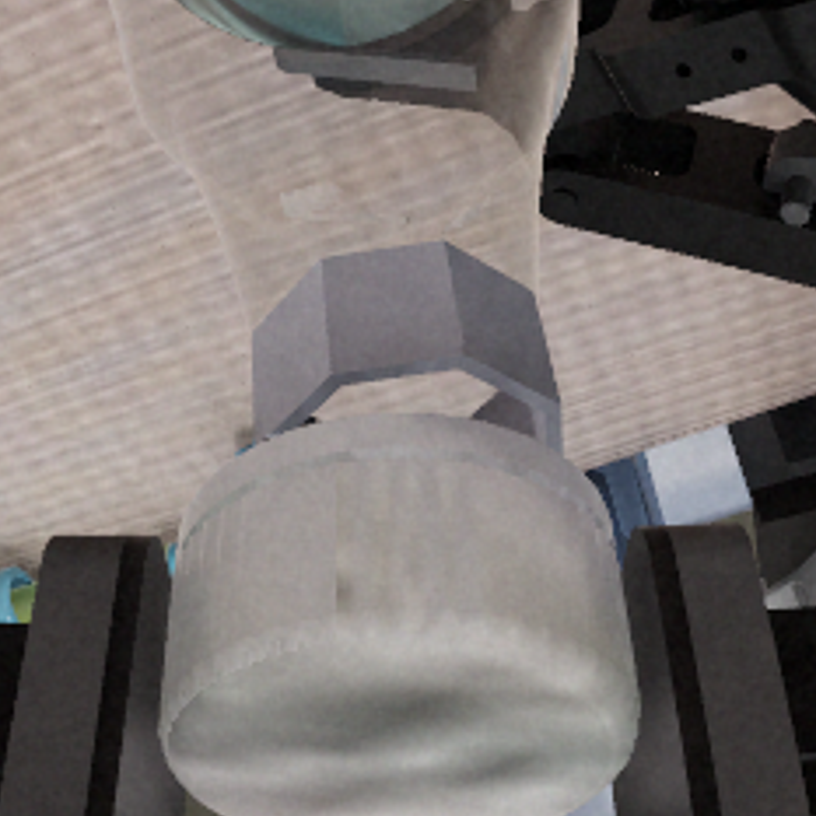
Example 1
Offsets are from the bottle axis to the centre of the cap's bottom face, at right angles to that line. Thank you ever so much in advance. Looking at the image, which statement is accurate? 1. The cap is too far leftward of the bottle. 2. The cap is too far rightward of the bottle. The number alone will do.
1

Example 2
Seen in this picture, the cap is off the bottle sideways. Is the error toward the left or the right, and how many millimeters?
Toward the left, 2 mm

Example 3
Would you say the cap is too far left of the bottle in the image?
Yes

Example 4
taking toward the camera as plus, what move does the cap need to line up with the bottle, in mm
-5 mm

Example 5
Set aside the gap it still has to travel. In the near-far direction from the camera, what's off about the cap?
It's too near the camera.

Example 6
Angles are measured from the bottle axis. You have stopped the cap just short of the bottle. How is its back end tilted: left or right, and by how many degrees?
Left, 3.9°

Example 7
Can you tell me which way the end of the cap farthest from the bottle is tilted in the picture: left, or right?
Left

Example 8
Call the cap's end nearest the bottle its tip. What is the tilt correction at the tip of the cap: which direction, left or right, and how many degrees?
Left, 3.9°
